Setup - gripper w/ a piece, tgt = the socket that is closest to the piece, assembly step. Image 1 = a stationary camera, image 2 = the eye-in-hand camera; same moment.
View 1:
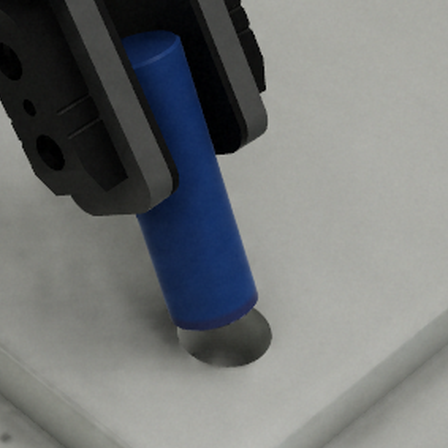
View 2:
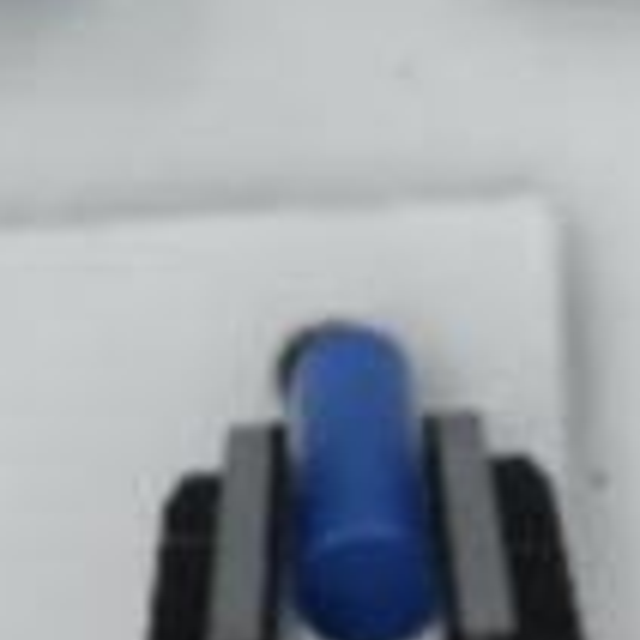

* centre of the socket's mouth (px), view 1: (224, 331)
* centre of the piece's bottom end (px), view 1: (215, 308)
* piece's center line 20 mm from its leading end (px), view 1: (183, 209)
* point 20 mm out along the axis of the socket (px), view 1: (235, 252)
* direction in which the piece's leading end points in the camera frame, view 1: [0.28, 0.86, 0.43]
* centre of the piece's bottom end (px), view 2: (353, 381)
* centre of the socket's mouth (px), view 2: (332, 378)
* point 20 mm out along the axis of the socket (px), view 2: (326, 378)
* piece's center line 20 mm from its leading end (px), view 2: (358, 454)
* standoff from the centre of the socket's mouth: 7.8 mm
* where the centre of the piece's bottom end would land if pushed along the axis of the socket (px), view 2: (354, 381)
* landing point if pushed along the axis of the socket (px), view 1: (211, 338)
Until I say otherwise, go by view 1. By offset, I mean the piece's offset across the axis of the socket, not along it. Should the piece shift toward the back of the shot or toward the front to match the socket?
Toward the back
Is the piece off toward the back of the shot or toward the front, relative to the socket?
Toward the front
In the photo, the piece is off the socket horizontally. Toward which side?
The left side
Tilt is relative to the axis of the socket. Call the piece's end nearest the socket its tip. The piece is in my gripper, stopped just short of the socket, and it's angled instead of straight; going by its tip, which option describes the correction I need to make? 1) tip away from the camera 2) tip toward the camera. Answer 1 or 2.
1
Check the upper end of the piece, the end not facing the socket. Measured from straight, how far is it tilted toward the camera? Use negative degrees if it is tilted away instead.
-16°
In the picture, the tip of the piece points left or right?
right
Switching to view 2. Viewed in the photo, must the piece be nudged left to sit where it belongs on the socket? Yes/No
Yes
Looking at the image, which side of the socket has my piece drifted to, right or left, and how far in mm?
Right, 3.0 mm
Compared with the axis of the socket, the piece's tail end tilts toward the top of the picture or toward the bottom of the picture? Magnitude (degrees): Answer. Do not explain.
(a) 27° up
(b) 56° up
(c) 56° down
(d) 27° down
d
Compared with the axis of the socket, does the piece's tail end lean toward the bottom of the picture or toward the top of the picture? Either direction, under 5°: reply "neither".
down
